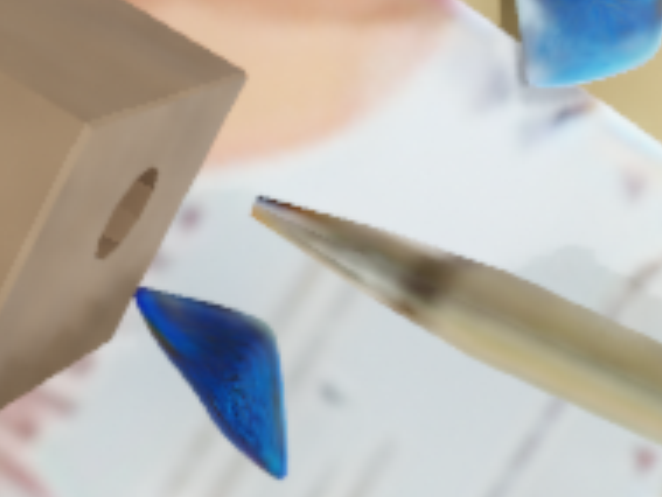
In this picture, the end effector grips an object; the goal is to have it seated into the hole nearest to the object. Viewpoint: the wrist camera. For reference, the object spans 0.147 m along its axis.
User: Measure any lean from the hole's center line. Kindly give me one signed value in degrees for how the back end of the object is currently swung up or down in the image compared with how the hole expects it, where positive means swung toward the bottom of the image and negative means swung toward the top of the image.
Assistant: -6.5°
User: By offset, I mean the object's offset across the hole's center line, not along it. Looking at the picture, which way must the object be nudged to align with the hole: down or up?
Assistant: Down
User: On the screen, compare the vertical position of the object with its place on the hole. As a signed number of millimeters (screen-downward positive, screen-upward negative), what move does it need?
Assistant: +6.2 mm
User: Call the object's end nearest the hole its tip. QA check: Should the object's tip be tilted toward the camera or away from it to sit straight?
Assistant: The tip should be tilted 12.2° away from the camera.
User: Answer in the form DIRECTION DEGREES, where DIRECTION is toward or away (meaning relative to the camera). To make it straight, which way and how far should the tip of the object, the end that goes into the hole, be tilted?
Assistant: away 12.2
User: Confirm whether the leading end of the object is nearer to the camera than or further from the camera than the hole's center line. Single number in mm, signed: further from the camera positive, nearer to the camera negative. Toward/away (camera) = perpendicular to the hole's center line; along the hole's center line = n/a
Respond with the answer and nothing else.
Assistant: +6.9
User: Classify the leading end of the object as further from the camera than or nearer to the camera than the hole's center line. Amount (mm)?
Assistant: 6.9 mm further
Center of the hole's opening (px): [127, 213]
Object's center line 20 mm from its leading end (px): [458, 300]
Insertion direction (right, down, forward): [-0.85, -0.48, 0.21]
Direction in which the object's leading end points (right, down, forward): [-0.90, -0.43, -0.02]
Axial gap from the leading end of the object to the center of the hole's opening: 7.6 mm
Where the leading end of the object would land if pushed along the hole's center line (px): [181, 160]
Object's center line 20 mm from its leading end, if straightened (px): [449, 323]
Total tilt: 13.8°
